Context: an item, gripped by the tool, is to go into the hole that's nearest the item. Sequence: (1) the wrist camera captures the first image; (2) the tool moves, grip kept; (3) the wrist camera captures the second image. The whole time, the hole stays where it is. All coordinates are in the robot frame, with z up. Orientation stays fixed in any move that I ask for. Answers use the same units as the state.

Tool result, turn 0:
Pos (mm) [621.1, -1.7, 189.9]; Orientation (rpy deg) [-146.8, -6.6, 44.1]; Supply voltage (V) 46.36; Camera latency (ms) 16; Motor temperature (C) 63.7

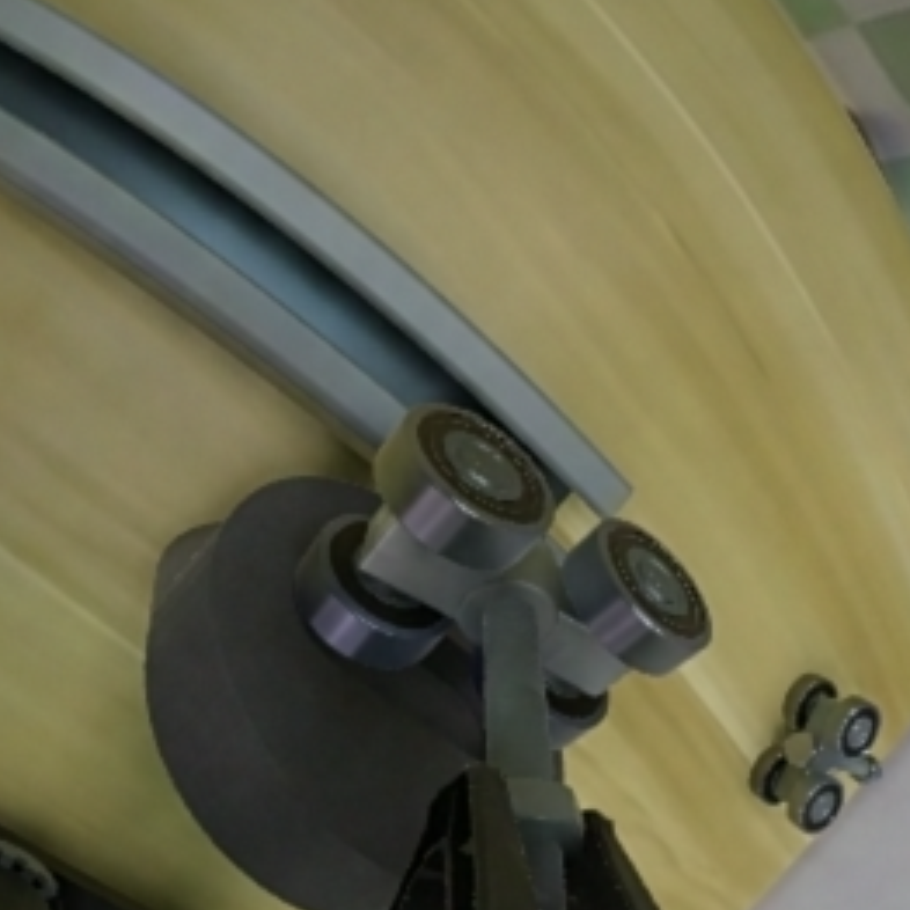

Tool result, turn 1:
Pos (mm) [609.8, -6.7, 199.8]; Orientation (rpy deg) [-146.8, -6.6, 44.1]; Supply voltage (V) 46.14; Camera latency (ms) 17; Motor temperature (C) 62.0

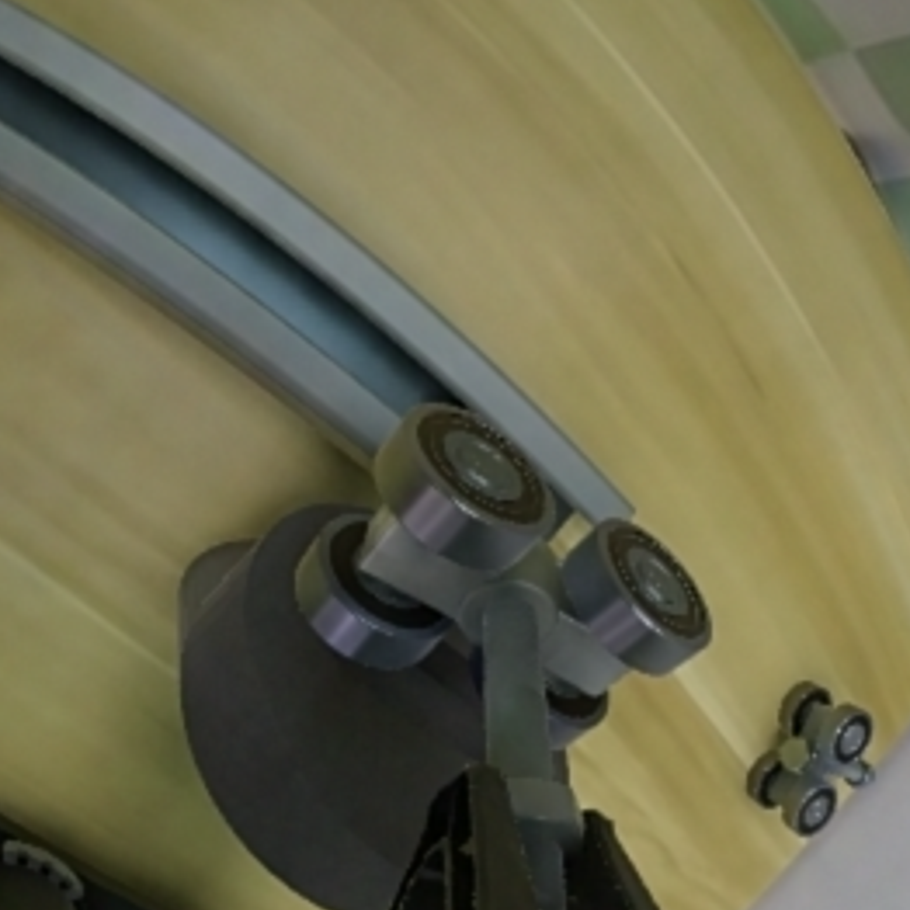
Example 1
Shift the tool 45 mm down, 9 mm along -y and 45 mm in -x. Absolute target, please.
[564.8, -15.7, 154.8]

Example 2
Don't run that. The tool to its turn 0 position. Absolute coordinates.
[621.1, -1.7, 189.9]
